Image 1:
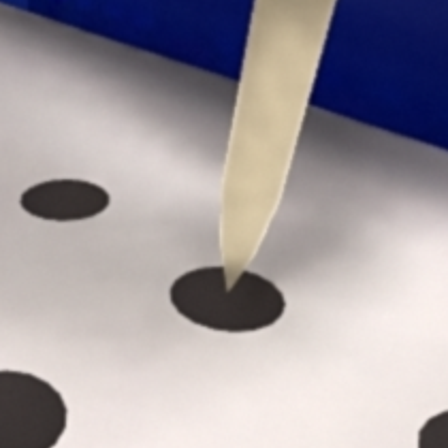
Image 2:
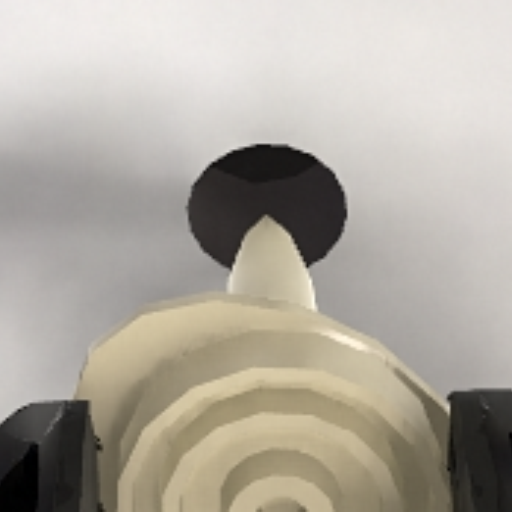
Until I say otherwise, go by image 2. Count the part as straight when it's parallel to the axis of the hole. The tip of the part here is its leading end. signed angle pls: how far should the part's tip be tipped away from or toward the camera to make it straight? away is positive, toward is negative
-11°
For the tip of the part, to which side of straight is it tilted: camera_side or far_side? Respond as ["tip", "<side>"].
["tip", "far_side"]
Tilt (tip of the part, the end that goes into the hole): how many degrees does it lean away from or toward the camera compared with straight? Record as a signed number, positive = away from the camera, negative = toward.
11°
